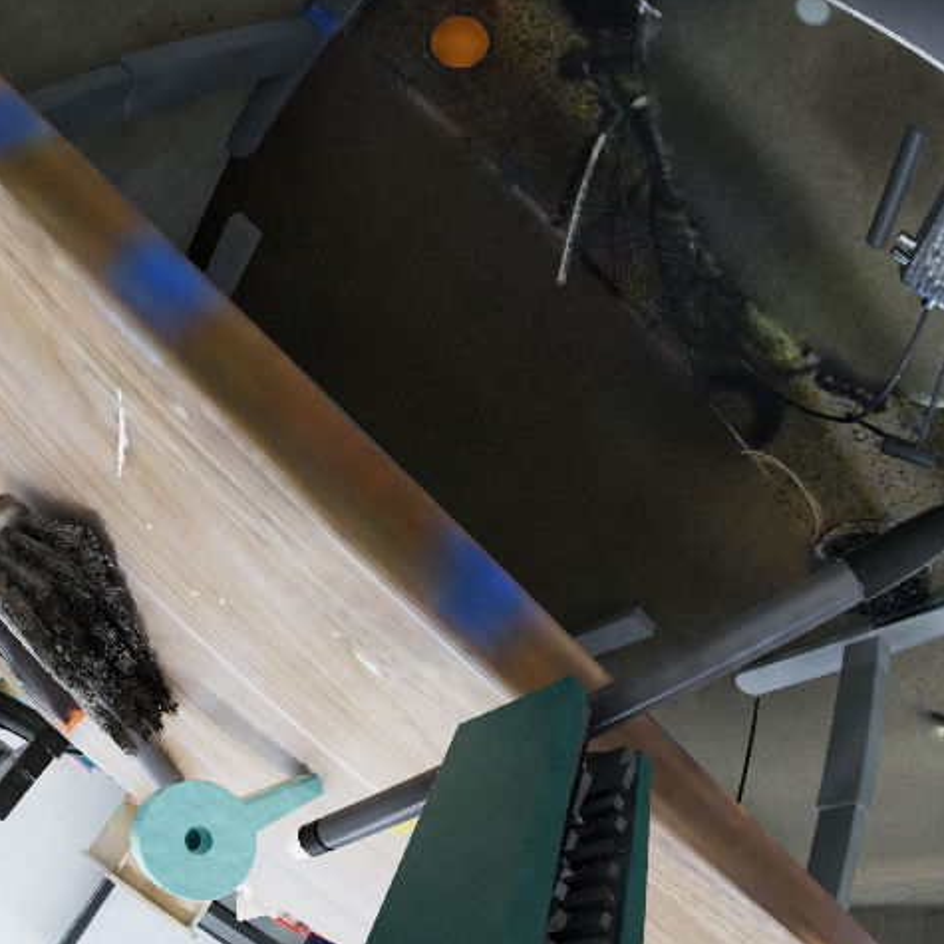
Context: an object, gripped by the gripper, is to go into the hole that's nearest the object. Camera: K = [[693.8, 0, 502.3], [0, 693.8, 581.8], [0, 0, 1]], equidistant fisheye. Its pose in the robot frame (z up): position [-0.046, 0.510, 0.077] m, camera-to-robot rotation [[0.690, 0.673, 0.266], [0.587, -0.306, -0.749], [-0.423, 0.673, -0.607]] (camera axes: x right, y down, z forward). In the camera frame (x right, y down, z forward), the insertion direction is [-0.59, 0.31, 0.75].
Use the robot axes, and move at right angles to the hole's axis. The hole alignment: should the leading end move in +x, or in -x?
+x

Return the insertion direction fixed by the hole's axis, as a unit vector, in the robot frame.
[0.00, -1.00, 0.00]

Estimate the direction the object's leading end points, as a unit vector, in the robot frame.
[-0.16, -0.87, 0.47]

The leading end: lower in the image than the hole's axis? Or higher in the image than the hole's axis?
Higher

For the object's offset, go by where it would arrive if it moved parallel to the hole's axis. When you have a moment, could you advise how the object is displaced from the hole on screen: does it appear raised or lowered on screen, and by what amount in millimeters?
Raised, 2 mm

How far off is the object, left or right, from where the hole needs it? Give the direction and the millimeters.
2 mm left

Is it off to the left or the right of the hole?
left

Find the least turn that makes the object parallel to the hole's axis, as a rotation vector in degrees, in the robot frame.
[28, 0, 10]

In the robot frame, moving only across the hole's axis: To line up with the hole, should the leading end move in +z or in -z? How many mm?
0 mm

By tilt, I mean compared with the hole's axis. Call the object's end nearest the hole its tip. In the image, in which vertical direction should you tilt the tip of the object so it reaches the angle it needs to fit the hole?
Up

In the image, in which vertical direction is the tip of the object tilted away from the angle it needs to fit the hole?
Down

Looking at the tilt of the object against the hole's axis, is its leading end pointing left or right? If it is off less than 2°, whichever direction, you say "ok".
Left
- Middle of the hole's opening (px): (198, 840)
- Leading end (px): (295, 846)
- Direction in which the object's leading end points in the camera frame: [-0.82, 0.47, 0.32]
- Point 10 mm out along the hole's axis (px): (204, 841)
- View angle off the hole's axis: 11°
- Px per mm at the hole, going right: 2.6

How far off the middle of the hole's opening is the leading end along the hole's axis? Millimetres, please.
Can't tell exactly when looking along the axis: roughly 107 to 135 mm. A look from the side would help.
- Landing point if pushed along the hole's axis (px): (192, 835)
